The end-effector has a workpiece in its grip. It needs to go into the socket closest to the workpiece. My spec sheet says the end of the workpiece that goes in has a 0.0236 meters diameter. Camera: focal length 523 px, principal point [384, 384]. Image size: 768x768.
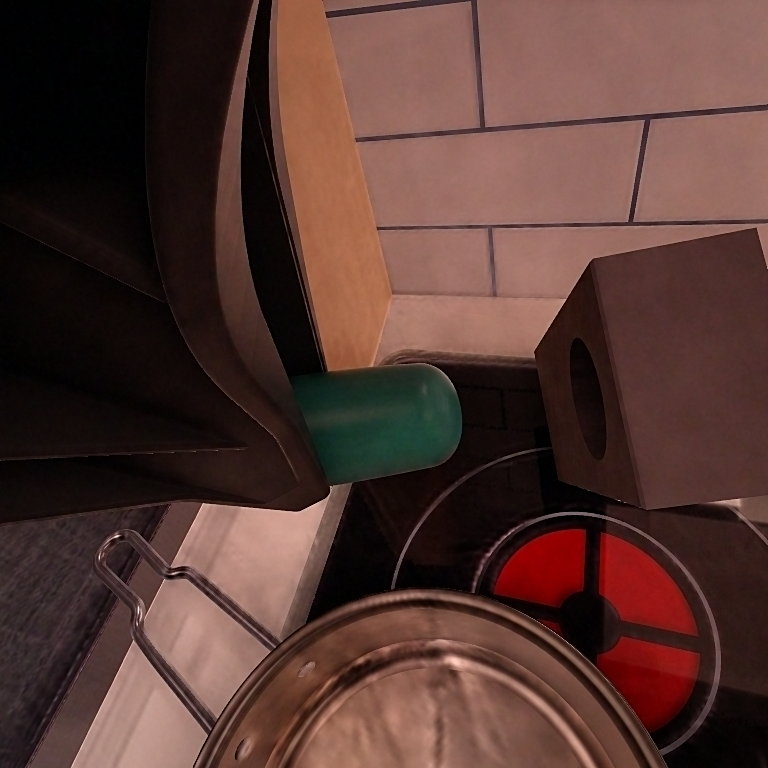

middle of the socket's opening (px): [586, 398]
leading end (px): [460, 409]
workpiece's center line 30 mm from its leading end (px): [328, 429]
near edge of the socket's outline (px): [602, 396]
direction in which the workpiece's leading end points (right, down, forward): [0.97, -0.16, -0.20]
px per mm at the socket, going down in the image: 4.8
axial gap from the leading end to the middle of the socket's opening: 25.8 mm
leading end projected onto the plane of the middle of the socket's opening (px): [584, 389]
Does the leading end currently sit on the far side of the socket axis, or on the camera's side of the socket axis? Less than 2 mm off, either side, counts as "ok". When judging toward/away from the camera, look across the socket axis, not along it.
ok
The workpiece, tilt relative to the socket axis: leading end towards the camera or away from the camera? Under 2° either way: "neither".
towards
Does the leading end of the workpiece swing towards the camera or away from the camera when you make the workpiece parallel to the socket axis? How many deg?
away, 3°
